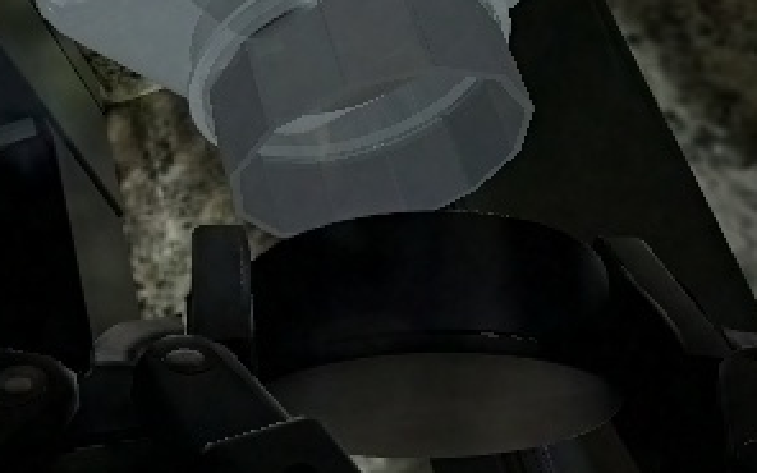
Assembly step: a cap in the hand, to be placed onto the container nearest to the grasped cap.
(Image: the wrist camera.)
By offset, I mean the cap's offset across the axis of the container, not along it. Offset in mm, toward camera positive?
-3.0 mm
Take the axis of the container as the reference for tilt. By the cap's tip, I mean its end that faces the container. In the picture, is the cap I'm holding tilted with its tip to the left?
No
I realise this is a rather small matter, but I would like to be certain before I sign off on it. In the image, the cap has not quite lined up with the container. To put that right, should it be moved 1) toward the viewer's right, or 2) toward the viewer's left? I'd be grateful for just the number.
1
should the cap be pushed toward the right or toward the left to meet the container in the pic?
toward the right
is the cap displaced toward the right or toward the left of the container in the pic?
toward the left
